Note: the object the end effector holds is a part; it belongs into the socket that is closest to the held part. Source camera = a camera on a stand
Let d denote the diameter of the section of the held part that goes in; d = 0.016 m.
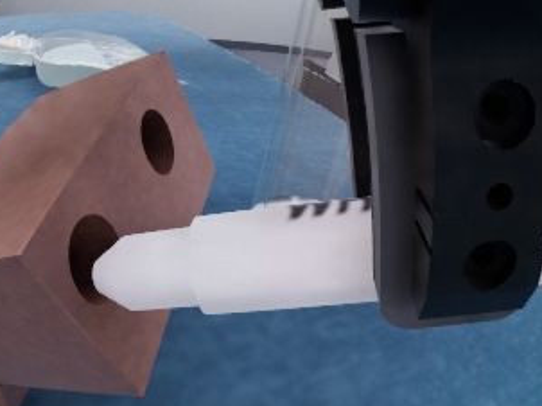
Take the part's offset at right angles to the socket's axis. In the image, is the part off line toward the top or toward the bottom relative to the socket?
Toward the bottom

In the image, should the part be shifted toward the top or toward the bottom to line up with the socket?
Toward the top

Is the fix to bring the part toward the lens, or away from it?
Away from the lens, 2.6 mm.

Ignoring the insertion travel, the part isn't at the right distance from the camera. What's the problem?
It's too close to the camera.

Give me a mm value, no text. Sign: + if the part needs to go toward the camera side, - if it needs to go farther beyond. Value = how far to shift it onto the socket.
-2.6

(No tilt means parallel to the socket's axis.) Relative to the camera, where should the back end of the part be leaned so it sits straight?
Toward the camera
